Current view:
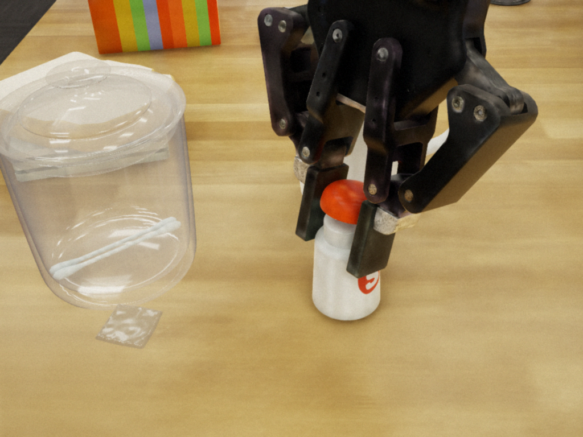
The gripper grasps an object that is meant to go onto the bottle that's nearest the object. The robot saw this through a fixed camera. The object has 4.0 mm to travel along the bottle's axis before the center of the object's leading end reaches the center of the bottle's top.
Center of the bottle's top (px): x=347, y=218
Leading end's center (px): x=351, y=209
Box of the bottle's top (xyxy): [323, 204, 370, 233]
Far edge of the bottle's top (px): x=347, y=204
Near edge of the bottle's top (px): x=346, y=233
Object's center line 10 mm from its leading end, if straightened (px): x=351, y=192
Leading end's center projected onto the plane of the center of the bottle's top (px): x=350, y=216

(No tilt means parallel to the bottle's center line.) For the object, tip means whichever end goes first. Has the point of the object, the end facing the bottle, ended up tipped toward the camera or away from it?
Toward the camera

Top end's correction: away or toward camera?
toward

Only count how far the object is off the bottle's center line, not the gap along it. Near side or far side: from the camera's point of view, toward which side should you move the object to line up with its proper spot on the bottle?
Near side

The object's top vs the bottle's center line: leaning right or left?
Right

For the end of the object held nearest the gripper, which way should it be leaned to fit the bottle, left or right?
left
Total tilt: 13.7°
